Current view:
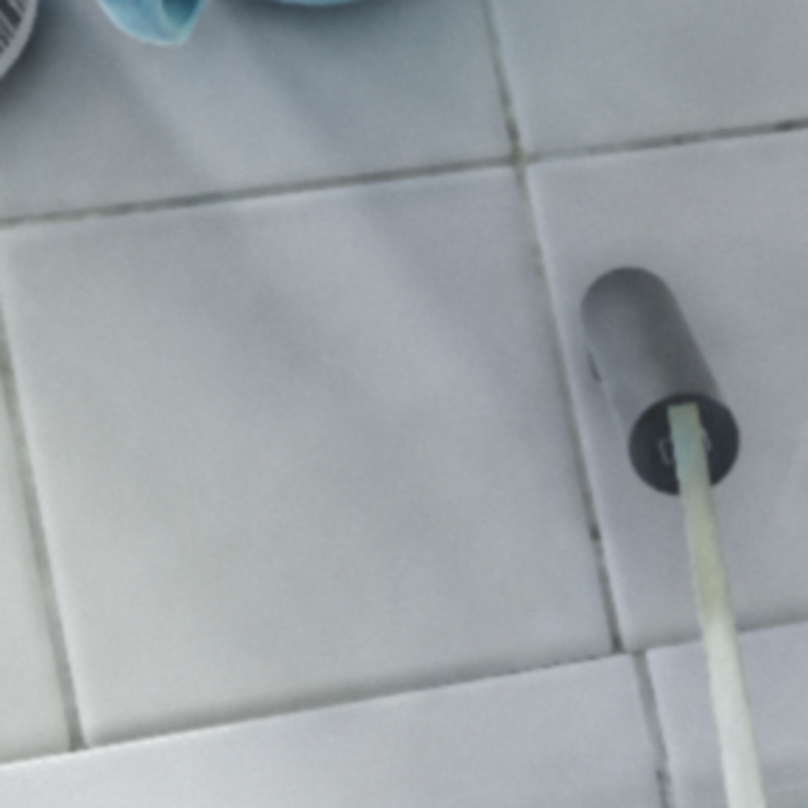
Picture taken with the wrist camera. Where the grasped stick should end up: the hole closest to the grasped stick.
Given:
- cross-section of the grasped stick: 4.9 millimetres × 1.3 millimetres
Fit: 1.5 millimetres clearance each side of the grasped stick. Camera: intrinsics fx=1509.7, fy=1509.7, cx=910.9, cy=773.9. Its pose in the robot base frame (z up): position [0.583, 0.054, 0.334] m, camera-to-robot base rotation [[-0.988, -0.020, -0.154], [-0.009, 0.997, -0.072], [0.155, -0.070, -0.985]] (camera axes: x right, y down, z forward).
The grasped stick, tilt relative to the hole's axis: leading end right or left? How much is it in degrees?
8° right
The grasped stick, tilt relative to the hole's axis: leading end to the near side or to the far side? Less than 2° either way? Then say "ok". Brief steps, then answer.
Leading end at (682, 408)
50 mm back along its center line: (713, 597)
If it were straight, that would be at (747, 554)
The difference has a component of 29.4 px to the far side
At about 5.79 px/mm, that's 29.4 / 5.79 = 5.1 mm
Its rear end leans asin(5.1 / 50) = 6° that way, so its leading end points to the near side
=> near side
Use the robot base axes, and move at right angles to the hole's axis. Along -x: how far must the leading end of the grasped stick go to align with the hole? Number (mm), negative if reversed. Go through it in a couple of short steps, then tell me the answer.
Move right ≈ -2.2 mm, along [-0.90, -0.41, 0.12]
Move to the far side ≈ 9.0 mm, along [-0.38, 0.64, -0.67]
x: -2.2 × -0.9 + 9.0 × -0.38 = -1.4 mm
=> 1.4
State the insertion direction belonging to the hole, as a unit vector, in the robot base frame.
[0.19, -0.65, -0.73]
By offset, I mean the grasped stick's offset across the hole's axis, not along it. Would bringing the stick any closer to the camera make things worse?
Yes
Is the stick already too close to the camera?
Yes
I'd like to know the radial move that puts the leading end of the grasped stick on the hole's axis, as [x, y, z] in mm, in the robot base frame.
[-1.4, 6.6, -6.3]
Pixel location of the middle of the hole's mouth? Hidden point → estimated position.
(684, 445)
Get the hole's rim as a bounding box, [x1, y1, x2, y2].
[660, 428, 709, 462]
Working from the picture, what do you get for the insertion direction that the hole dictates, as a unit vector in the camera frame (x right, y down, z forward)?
[-0.30, -0.60, 0.74]
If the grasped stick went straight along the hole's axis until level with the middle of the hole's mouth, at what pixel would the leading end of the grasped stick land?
(677, 397)
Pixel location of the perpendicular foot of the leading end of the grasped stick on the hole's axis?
(689, 457)
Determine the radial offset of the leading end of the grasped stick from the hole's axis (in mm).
9.2
